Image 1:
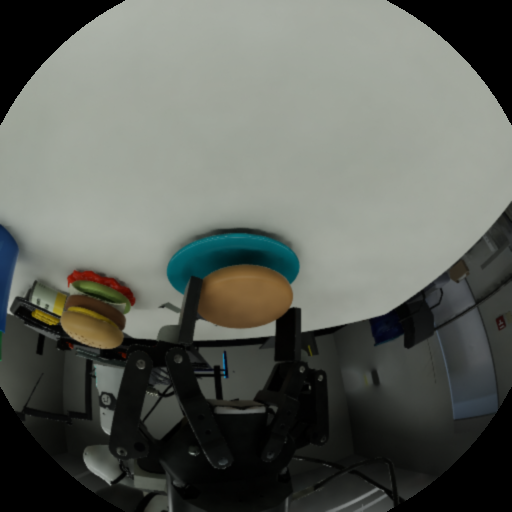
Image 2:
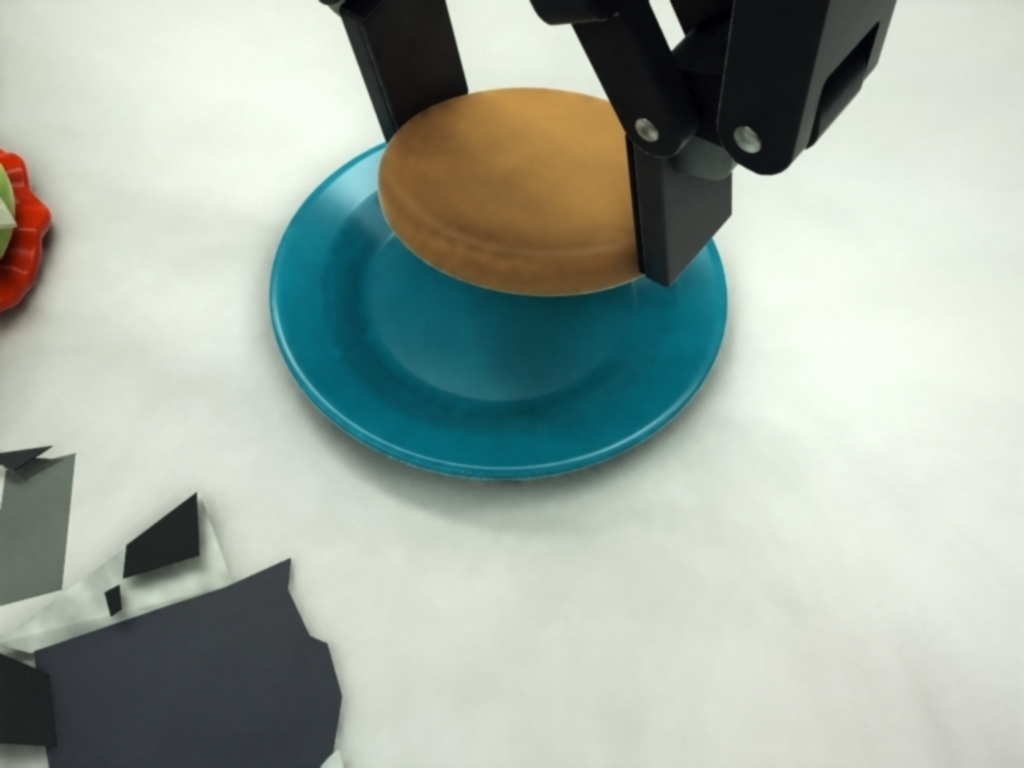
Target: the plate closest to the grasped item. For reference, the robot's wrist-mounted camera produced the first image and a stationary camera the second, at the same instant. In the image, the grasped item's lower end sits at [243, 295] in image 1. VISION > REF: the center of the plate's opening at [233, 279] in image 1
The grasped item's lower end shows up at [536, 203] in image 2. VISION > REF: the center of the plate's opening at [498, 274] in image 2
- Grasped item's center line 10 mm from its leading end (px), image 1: [244, 308]
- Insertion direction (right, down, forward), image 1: [-0.12, -0.81, 0.57]
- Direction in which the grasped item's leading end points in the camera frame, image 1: [-0.10, -0.68, 0.72]
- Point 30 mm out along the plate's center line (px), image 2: [501, 177]
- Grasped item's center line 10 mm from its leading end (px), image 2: [539, 162]
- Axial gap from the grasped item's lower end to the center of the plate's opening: 16.9 mm
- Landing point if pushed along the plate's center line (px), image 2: [532, 256]
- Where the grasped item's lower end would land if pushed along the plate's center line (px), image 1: [241, 274]
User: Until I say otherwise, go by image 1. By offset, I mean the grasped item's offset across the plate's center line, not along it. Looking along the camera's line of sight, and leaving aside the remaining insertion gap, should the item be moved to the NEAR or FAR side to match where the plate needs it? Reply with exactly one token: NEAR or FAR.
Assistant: FAR
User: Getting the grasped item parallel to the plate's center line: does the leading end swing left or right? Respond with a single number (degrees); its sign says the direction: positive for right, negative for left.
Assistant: -2
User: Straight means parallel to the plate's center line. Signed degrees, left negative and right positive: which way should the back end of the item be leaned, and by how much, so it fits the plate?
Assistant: +2°
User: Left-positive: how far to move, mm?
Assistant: 6.0 mm
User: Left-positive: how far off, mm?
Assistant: -6.0 mm
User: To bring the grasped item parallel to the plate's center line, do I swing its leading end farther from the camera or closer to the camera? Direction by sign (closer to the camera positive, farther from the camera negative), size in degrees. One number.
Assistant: +11
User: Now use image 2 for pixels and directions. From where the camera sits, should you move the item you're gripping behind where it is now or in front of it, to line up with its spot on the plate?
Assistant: In front
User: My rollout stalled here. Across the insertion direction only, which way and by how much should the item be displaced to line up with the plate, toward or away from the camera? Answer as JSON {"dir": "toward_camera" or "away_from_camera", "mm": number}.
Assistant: {"dir": "toward_camera", "mm": 5.9}
